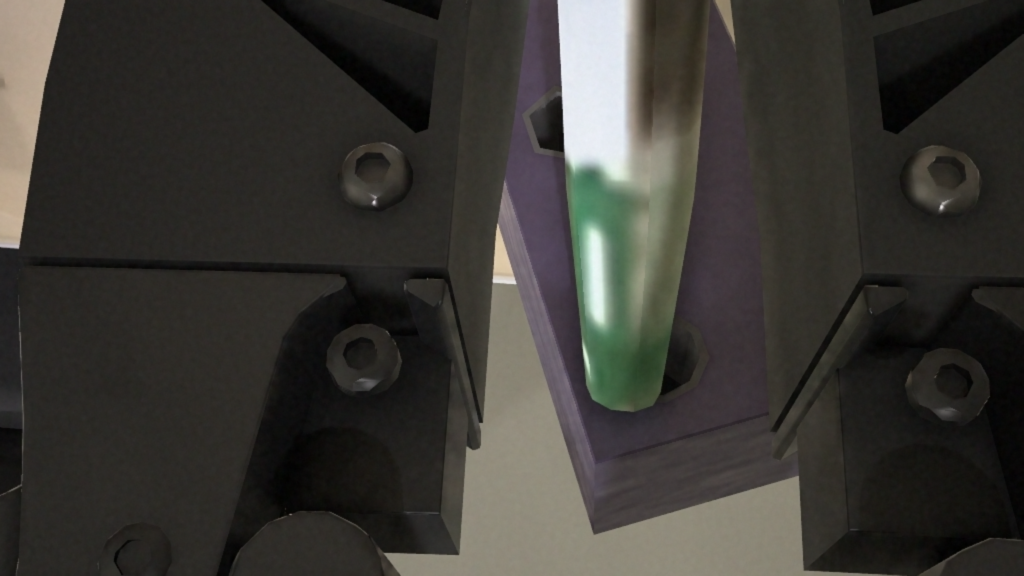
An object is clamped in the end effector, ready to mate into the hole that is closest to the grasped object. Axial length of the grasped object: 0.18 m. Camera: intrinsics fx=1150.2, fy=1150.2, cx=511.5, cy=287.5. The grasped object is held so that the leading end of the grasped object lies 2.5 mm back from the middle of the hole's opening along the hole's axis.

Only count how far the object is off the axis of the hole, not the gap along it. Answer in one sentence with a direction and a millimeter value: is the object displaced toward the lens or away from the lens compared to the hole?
It is displaced 6.3 mm toward the lens.
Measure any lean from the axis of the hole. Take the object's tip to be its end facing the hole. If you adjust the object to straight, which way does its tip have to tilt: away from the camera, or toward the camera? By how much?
Away from the camera, 24 degrees
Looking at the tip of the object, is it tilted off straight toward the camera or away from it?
Toward
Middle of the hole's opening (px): (650, 355)
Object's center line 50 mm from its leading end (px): (631, 30)
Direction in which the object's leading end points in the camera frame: [0.05, 0.76, 0.65]
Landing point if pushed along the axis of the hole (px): (623, 398)
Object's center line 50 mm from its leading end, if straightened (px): (638, 189)
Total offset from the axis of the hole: 6.9 mm
